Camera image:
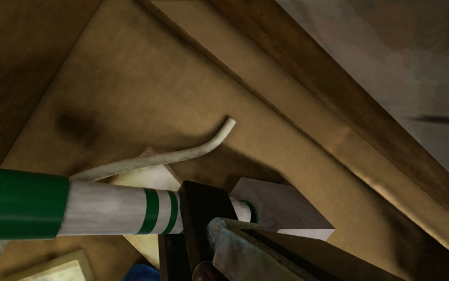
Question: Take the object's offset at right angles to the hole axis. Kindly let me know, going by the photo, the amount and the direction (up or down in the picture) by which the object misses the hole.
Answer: Up, 3 mm
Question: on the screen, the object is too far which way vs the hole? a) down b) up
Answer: b
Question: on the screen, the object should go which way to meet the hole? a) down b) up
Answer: a
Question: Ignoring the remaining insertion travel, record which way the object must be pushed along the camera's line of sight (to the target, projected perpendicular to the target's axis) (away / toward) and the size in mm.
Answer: Away, 2 mm
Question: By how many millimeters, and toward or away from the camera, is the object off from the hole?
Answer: 2 mm toward the camera.
